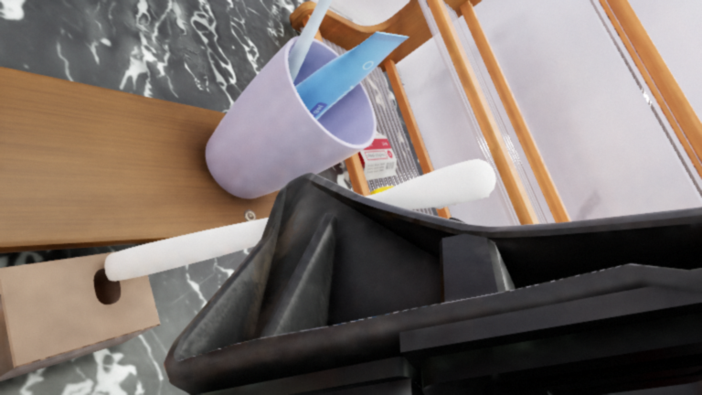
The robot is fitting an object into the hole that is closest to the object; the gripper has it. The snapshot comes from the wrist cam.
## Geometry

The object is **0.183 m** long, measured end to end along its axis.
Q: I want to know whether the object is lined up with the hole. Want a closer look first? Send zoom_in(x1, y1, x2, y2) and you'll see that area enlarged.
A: zoom_in(70, 200, 200, 330)
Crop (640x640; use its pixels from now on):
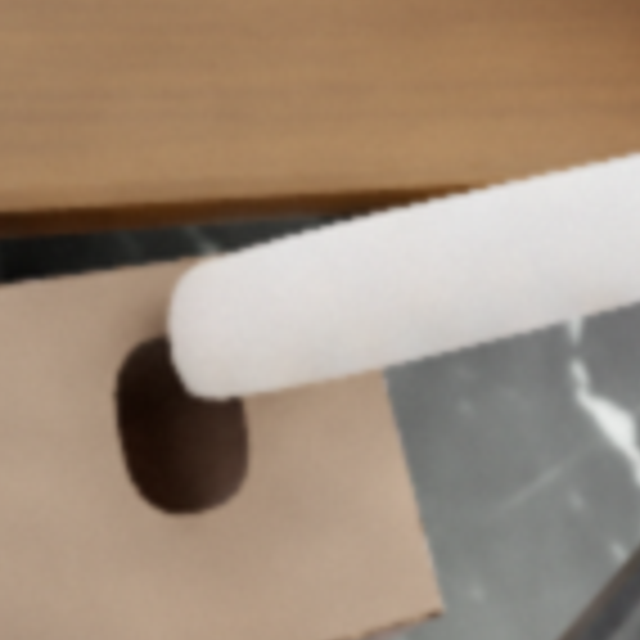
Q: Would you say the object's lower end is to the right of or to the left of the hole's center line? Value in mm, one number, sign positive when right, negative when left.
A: -3.1
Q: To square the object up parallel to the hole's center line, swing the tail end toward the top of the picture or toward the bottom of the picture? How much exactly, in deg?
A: Up, 4°
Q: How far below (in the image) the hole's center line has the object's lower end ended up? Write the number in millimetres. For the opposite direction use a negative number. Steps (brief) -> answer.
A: Leading end at [182, 338], hole at [183, 423]
Gap along the axis ≈ 1.6 mm
Pushed straight in, it lands at [176, 343]
Its miss has a component of 74.4 px toward the top of the picture
Scale that way ≈ 10.09 px/mm
Offset = 74.4 / 10.09 = 7.4 mm
So: -7.4
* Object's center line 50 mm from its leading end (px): [533, 252]
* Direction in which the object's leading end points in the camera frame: [-0.87, 0.22, 0.45]
